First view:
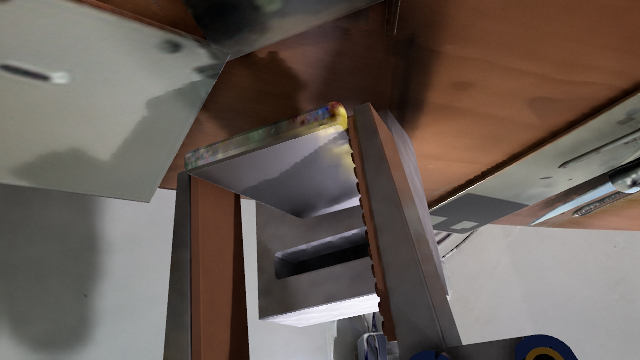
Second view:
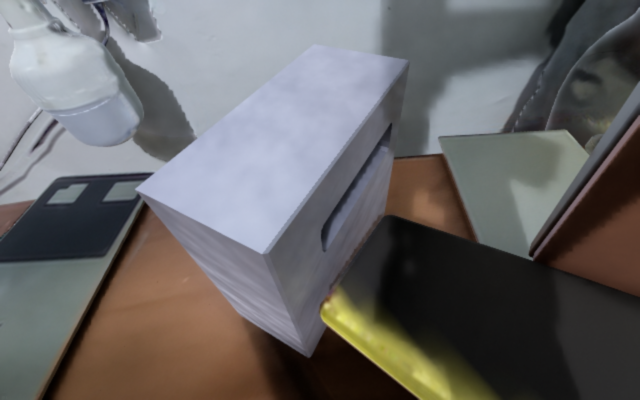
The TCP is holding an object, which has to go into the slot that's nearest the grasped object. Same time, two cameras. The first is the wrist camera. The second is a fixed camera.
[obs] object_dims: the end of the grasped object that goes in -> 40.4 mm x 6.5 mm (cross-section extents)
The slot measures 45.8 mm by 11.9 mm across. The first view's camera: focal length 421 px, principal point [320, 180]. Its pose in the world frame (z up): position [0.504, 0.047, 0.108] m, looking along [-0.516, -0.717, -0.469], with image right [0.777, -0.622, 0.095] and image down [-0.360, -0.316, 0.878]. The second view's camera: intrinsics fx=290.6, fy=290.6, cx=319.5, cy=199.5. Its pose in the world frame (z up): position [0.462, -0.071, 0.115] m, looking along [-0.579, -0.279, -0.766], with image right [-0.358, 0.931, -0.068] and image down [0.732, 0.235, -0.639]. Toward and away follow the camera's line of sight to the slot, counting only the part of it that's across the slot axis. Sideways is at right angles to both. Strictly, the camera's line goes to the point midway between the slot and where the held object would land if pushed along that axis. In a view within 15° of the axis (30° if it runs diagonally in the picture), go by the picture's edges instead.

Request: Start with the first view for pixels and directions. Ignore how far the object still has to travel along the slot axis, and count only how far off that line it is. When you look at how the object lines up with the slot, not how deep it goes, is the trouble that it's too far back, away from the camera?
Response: No
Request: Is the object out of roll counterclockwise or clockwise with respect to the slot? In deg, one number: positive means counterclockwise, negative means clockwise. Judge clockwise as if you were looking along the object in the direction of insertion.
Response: -0.4
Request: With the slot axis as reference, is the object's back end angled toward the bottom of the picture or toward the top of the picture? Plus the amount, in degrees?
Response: down, 0.6°
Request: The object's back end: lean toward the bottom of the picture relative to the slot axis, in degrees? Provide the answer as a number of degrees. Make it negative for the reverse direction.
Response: 0.6
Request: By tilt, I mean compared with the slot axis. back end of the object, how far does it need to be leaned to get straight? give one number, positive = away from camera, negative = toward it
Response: +8.7°
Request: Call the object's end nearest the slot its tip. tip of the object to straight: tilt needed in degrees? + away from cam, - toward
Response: -8.7°
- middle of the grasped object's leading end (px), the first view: [344, 202]
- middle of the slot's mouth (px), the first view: [320, 254]
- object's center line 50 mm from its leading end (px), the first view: [284, 158]
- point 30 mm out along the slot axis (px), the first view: [277, 234]
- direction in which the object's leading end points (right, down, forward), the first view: [0.39, 0.30, 0.87]
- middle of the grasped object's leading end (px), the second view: [353, 260]
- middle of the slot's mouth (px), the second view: [361, 181]
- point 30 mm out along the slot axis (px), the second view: [474, 220]
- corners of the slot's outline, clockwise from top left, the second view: [393, 119], [388, 149], [323, 256], [320, 230]
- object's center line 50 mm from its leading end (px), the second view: [562, 368]
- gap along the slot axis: 5.2 mm
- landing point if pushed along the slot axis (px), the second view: [337, 253]
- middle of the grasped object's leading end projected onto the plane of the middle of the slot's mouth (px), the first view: [349, 206]
